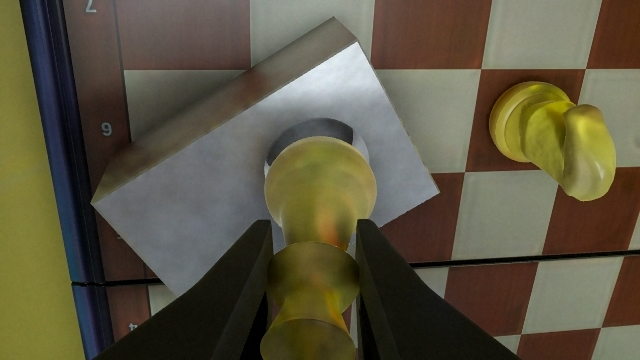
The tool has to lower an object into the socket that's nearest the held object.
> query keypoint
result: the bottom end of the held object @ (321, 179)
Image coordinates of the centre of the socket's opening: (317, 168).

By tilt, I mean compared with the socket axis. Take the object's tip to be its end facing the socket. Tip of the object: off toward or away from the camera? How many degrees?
Toward, 5°

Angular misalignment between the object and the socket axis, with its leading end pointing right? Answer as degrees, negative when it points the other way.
14

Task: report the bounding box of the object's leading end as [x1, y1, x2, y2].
[269, 134, 372, 219]

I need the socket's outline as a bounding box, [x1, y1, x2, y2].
[264, 117, 369, 214]

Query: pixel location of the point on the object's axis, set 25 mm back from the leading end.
(315, 248)

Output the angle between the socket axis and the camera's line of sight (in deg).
26

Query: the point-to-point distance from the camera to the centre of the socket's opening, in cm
14.1 cm

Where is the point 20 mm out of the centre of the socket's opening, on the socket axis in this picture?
(331, 204)

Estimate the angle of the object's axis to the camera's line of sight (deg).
34

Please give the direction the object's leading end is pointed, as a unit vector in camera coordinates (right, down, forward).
[0.05, -0.56, 0.83]

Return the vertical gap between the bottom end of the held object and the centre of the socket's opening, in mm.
7.6

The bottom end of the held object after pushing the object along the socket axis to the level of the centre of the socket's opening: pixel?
(316, 166)

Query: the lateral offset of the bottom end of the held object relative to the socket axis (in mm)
0.4
